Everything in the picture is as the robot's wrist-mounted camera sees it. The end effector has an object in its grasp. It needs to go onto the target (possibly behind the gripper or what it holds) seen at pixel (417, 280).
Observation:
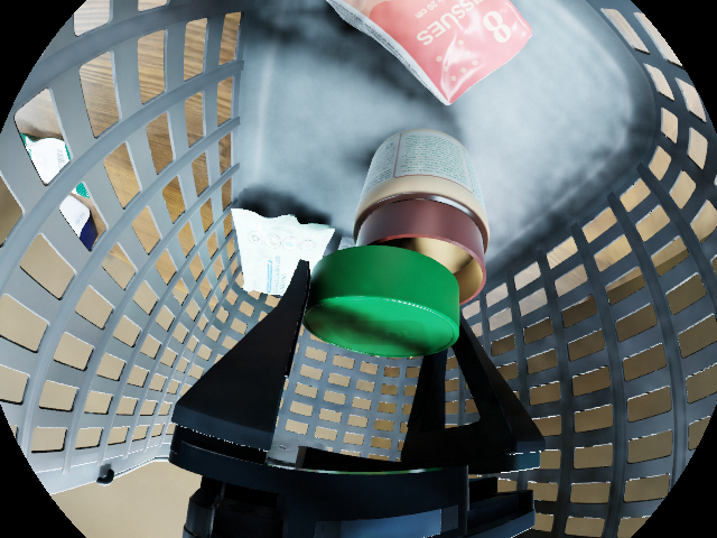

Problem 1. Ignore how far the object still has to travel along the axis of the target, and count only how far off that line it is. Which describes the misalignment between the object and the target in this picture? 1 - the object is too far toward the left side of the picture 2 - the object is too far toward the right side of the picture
1
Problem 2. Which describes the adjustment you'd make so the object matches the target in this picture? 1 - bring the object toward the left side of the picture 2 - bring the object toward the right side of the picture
2
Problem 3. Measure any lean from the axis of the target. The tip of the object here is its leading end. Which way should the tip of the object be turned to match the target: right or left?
Right
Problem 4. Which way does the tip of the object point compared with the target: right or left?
Left
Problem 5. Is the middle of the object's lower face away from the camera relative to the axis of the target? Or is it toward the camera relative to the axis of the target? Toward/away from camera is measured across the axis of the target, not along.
away
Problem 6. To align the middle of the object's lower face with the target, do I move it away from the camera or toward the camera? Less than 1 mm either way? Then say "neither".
toward
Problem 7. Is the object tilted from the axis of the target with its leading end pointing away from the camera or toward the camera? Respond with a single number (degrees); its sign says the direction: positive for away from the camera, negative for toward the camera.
0
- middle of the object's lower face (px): (383, 293)
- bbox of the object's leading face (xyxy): [311, 245, 459, 322]
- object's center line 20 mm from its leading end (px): (378, 334)
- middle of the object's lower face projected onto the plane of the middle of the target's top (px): (384, 286)
